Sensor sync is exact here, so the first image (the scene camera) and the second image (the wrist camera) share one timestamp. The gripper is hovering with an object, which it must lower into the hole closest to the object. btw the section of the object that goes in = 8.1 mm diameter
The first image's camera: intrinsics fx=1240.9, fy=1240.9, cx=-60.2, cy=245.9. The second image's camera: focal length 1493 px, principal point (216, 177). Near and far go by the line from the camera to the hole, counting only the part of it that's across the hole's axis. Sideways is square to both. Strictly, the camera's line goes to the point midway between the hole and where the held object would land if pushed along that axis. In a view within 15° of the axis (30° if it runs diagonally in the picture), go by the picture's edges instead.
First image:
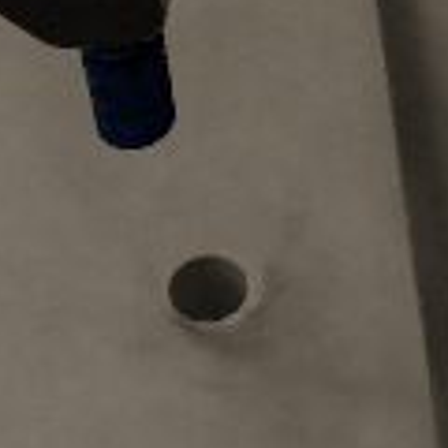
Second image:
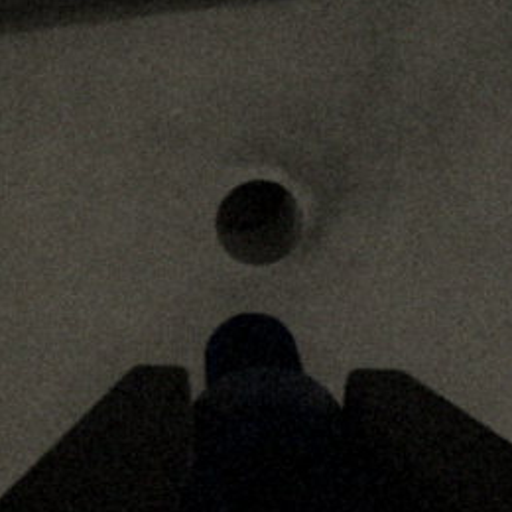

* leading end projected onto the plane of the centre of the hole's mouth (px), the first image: (167, 260)
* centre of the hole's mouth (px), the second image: (259, 222)
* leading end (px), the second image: (250, 355)
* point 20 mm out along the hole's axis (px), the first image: (189, 183)
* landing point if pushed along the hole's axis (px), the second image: (223, 271)
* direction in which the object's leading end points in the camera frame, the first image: [0.25, 0.62, 0.75]
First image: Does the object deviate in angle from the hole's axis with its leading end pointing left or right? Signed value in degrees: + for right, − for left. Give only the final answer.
-1
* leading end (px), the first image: (136, 122)
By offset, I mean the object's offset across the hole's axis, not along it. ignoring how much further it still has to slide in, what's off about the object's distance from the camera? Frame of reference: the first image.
it's too far
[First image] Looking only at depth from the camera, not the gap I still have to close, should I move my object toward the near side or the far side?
Toward the near side.
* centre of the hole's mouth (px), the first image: (208, 287)
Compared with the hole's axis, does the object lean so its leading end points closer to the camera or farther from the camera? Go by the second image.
farther
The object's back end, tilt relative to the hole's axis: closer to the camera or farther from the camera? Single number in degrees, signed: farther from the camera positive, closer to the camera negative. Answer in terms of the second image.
-2
